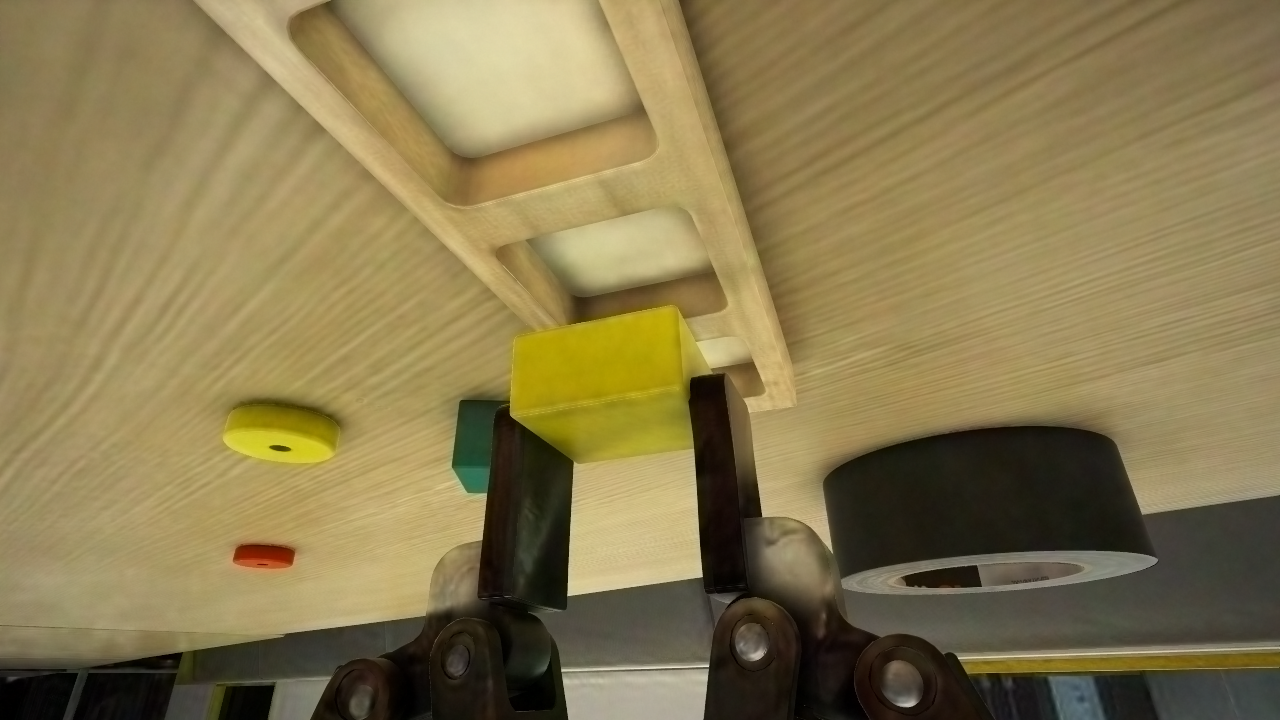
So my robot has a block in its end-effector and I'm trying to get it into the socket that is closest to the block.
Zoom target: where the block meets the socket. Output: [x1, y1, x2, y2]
[420, 70, 890, 540]
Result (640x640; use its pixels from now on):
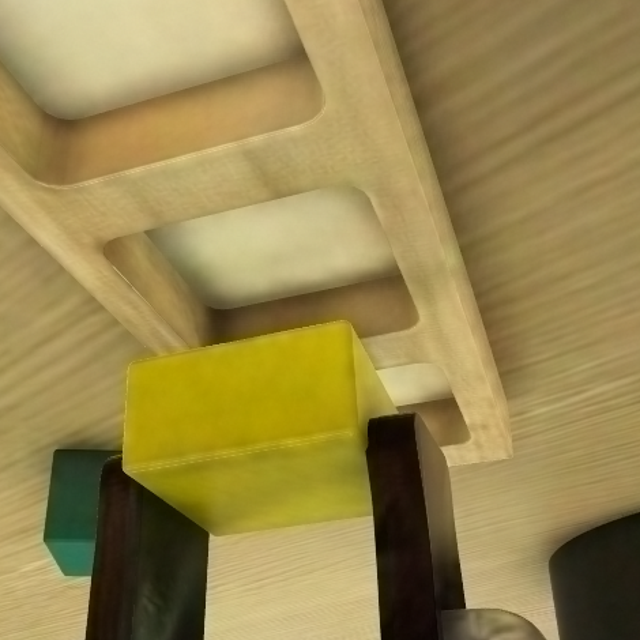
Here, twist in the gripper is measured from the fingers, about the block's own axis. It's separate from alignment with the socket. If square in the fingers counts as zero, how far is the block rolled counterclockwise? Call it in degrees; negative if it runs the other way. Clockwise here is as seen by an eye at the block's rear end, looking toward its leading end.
-2
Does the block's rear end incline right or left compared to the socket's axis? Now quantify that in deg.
Right, 1°
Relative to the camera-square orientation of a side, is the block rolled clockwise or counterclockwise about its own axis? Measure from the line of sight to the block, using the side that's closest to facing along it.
Counterclockwise
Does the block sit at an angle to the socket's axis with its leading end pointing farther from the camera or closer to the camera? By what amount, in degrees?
0°
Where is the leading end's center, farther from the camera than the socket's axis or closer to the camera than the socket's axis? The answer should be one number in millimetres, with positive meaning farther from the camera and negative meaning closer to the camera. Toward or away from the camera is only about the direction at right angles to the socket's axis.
1.6
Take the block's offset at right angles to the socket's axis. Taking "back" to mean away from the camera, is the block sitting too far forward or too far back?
too far back
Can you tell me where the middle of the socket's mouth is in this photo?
x=271, y=289
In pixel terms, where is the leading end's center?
x=272, y=387
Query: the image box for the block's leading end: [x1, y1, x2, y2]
[125, 314, 400, 443]
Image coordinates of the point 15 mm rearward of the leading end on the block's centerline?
x=274, y=483
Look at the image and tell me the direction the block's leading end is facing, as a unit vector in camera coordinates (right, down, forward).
[-0.03, -0.89, 0.45]
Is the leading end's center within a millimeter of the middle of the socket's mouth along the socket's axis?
No
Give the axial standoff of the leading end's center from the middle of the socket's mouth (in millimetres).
16.1 mm
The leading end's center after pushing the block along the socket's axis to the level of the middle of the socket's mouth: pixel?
x=272, y=295
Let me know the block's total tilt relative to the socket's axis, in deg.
1°
